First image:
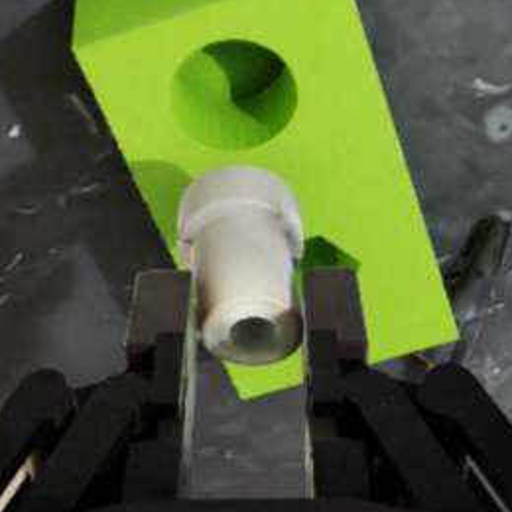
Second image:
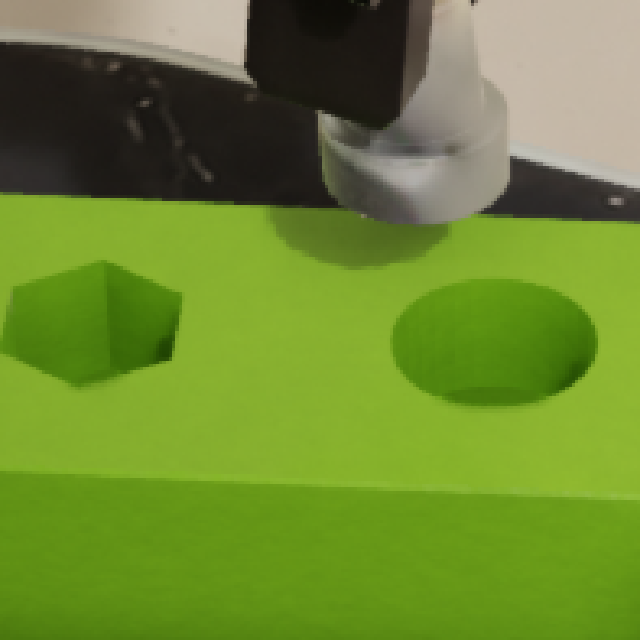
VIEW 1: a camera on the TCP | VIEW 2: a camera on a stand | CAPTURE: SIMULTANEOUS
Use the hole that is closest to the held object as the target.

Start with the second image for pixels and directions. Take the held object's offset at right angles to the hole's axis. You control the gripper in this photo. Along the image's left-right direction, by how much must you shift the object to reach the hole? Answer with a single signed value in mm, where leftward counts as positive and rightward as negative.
-8.4 mm

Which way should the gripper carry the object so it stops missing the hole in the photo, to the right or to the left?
It should carry it to the right.

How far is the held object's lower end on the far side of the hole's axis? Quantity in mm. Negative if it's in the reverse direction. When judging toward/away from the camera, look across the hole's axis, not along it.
3.9

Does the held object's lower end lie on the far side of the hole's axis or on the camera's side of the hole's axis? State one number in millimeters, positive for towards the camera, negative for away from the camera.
-3.9

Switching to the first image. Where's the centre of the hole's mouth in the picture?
(232, 96)

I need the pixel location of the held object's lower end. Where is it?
(239, 213)

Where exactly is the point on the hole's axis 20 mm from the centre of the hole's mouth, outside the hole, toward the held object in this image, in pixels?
(240, 164)

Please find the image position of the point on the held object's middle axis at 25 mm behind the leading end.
(238, 320)

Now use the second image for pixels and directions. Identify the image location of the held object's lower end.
(415, 175)

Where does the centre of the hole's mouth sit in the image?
(494, 341)

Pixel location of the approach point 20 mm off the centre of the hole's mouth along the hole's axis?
(493, 202)

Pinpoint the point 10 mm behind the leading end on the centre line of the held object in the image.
(415, 99)

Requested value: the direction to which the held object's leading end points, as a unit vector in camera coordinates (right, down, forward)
[-0.05, 0.80, 0.60]

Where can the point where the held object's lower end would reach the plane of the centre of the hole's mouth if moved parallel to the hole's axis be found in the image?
(418, 320)

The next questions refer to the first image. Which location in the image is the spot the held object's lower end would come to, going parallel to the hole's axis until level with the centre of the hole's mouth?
(231, 140)

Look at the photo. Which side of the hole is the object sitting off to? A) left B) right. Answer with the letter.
A

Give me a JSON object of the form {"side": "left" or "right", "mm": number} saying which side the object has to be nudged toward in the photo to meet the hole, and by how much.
{"side": "right", "mm": 1.0}
